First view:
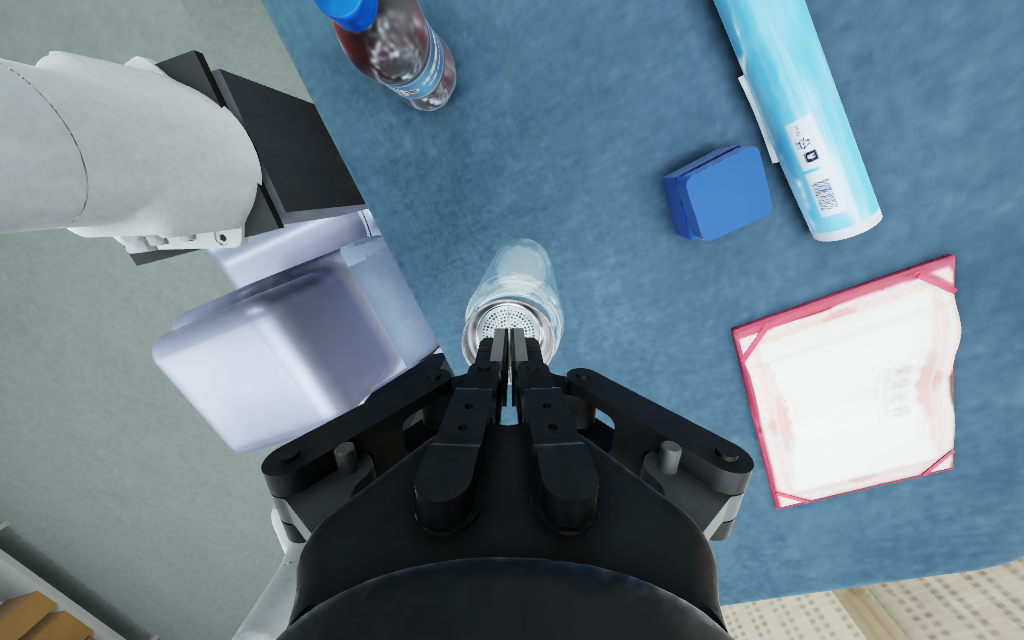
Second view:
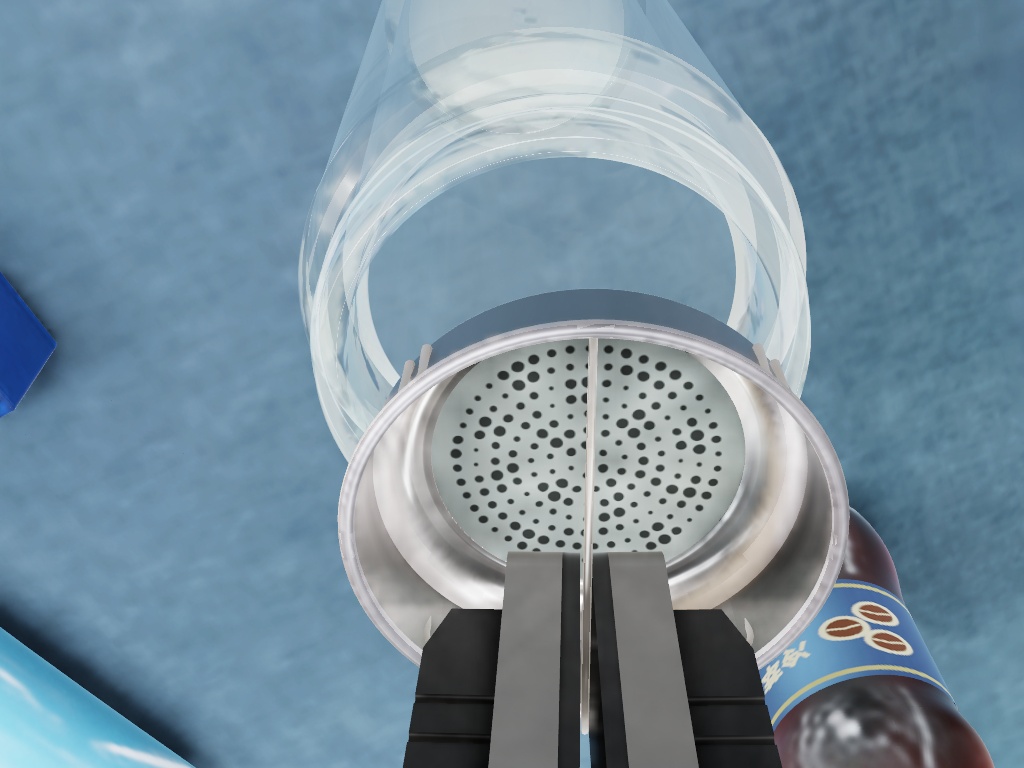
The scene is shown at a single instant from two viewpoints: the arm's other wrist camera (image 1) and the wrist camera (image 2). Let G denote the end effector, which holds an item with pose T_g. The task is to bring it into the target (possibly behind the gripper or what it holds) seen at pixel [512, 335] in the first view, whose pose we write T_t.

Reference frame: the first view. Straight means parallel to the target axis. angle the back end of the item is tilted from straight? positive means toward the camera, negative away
+2°
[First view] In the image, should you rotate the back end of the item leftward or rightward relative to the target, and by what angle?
Leftward, 3°
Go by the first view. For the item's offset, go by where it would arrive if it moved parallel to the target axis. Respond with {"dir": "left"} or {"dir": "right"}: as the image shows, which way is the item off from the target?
{"dir": "left"}
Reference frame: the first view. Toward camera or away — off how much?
6 mm toward the camera.
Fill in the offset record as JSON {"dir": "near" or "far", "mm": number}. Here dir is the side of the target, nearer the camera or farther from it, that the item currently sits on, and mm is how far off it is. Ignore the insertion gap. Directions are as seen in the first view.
{"dir": "near", "mm": 6}
